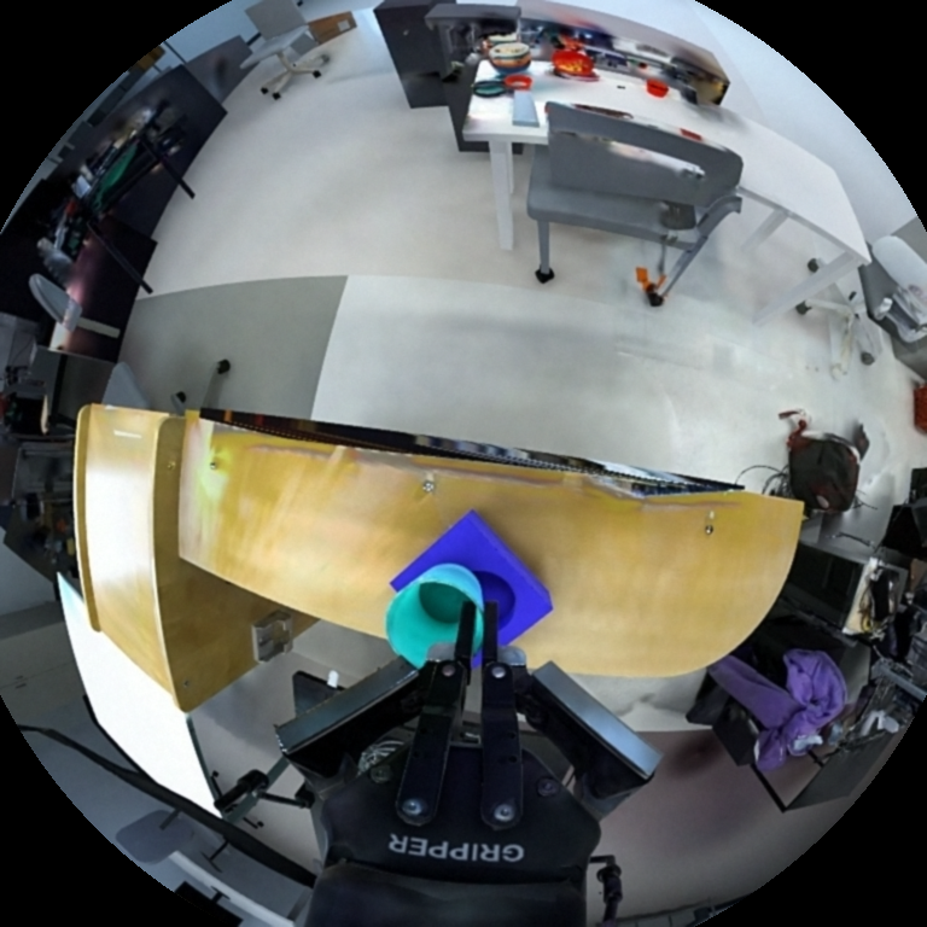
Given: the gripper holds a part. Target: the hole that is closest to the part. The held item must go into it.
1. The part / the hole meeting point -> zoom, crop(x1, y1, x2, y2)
crop(330, 500, 540, 710)
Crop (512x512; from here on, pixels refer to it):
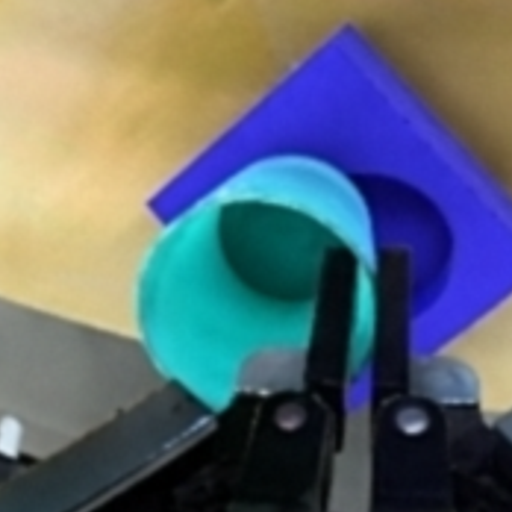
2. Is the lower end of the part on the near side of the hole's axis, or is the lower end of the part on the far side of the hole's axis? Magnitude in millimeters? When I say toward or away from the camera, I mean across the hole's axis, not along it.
0 mm
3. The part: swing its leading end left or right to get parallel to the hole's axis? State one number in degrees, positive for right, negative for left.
0
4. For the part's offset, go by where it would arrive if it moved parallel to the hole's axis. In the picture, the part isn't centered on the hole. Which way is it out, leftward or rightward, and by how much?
Leftward, 21 mm
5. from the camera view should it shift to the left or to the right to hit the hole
to the right
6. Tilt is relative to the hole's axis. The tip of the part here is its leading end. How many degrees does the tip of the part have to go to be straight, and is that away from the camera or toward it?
7°, toward the camera
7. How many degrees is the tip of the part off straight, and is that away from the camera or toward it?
7°, away from the camera
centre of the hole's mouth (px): x=367, y=254
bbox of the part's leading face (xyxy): [215, 154, 370, 303]
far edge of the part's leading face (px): x=265, y=297
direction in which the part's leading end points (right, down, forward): [0.10, 0.12, 0.99]
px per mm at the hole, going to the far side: 3.4
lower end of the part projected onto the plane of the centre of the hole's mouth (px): x=294, y=225
